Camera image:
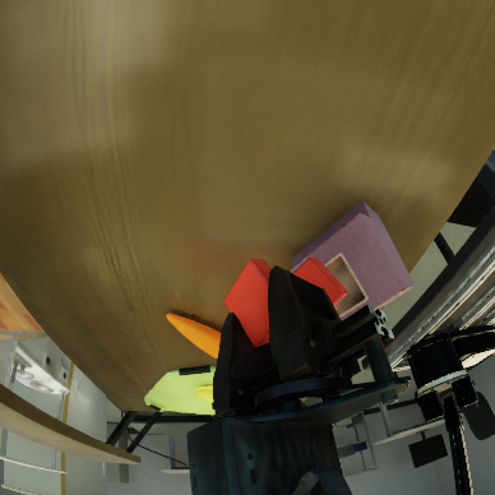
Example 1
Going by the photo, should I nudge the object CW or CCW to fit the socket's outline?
Nudge it 11.7° CW.

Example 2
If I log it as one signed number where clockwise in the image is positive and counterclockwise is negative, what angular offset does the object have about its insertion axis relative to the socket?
-11.7°

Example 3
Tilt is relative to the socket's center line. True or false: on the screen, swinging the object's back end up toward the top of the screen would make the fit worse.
False

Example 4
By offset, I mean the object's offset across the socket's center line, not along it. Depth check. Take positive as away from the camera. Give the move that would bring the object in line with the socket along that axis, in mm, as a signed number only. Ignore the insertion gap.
+3.7

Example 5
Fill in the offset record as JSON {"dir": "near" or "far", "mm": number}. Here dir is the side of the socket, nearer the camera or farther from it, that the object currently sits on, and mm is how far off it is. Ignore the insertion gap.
{"dir": "near", "mm": 3.7}

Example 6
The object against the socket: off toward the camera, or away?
toward the camera
